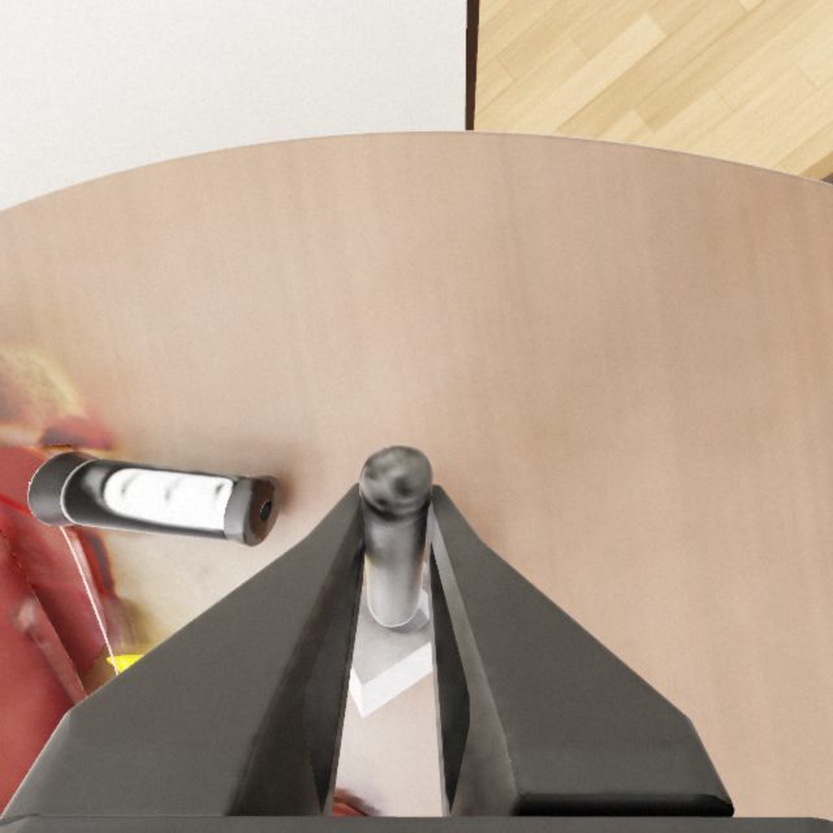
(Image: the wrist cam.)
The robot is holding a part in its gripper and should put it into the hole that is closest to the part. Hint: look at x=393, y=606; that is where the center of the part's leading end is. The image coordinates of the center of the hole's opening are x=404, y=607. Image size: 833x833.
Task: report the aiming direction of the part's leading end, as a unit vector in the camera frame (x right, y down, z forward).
[-0.03, 0.81, 0.58]
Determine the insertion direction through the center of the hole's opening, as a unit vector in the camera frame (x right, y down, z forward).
[-0.04, 0.82, 0.57]
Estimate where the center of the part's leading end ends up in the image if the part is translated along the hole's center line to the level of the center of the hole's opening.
x=393, y=610
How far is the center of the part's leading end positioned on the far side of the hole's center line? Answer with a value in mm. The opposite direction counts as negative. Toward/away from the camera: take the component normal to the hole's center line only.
-1.3
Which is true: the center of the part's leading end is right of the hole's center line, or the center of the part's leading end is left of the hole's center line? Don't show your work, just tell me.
Left
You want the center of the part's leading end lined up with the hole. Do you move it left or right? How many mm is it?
Right, 3.5 mm
